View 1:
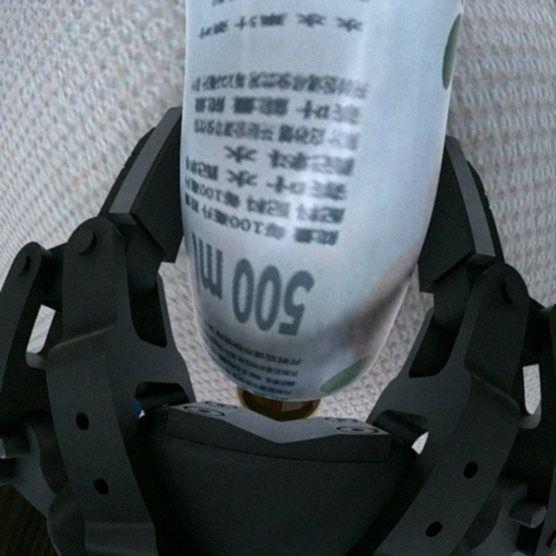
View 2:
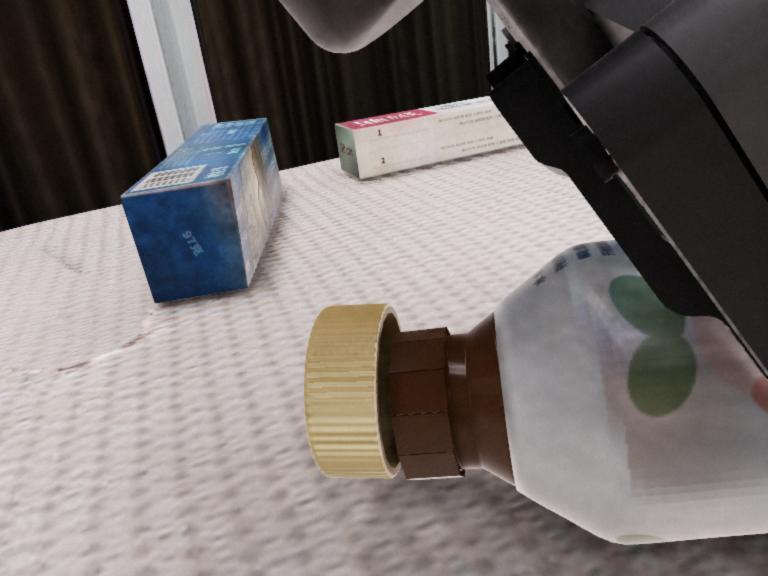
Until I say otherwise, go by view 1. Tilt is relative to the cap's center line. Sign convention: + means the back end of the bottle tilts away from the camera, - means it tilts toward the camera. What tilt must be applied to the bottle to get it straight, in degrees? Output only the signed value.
+4
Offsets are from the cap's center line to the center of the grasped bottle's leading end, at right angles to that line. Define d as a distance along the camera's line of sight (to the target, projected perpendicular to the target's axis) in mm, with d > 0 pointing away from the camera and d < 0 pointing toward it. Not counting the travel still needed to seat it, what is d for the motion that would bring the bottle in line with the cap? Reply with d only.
-3.8
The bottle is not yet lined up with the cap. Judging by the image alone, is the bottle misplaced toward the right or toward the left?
Toward the right
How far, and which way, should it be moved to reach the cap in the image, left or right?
0.8 mm left
